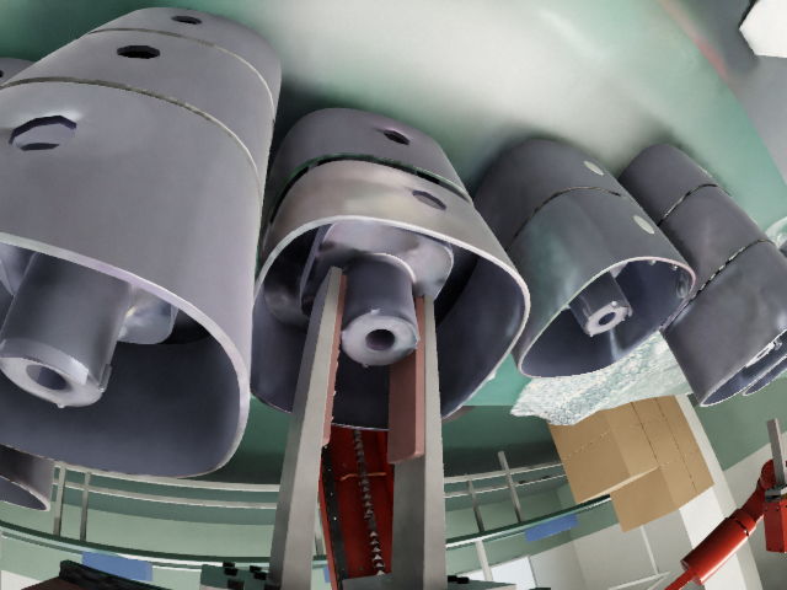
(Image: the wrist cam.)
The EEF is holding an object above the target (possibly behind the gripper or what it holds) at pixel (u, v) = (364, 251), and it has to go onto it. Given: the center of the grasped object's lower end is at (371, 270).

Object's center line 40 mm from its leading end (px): (380, 345)
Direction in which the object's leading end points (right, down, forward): [-0.11, -0.61, 0.78]
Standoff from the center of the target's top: 10.1 mm
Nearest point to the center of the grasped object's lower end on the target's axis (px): (367, 269)
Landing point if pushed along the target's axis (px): (367, 252)
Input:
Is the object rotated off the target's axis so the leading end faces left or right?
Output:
Right
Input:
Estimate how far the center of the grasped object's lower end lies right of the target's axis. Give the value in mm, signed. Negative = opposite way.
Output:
1.2
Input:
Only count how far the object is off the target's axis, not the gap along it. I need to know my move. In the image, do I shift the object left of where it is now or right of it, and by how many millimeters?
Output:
Left of it, 1.2 mm
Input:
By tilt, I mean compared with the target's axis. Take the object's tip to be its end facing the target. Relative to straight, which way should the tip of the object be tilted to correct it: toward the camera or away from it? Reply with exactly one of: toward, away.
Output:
toward
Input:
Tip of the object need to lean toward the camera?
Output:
Yes
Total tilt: 12 degrees
